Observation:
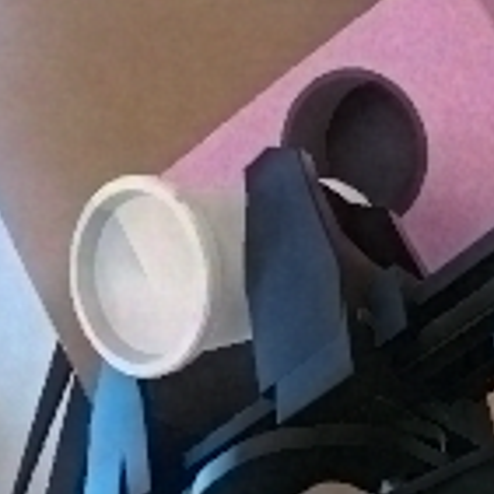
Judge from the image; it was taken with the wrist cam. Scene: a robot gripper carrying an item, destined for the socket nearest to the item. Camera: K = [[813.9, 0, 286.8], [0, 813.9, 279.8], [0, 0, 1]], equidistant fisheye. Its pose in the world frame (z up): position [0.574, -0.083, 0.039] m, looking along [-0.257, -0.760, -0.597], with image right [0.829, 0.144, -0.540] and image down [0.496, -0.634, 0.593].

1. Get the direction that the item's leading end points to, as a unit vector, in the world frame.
[0.23, -0.48, -0.85]
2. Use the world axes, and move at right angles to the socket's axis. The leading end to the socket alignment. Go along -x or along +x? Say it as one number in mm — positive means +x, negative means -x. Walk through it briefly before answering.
Move toward the bottom of the picture ≈ -18.7 mm, along [0.64, -0.65, 0.41]
Move to the far side ≈ -4.0 mm, along [-0.75, -0.64, 0.18]
x: -18.7 × 0.64 + -4.0 × -0.75 = -9.0 mm
Answer: -9.0
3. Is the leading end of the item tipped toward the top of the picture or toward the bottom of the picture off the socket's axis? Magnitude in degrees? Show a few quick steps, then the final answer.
Leading end at (321, 256)
30 mm back along its center line: (220, 267)
If it were straight, that would be at (225, 286)
The difference has a component of 20.3 px toward the top of the picture
At about 6.24 px/mm, that's 20.3 / 6.24 = 3.3 mm
Its tail end leans asin(3.3 / 30) = 6° that way, so its leading end points toward the bottom of the picture
Answer: Down, 6°
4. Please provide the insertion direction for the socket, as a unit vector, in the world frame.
[0.15, -0.42, -0.89]
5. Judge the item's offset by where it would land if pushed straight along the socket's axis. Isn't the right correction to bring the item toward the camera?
Yes
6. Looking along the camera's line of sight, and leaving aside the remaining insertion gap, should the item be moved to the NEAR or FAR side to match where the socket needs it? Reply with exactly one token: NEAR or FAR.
NEAR
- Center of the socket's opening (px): (350, 151)
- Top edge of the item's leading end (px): (309, 180)
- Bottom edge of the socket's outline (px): (367, 224)
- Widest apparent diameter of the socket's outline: 150 px
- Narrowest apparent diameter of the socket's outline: 131 px
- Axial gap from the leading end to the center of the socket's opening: 12.9 mm
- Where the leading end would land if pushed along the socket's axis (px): (353, 245)
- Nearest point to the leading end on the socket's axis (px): (317, 155)
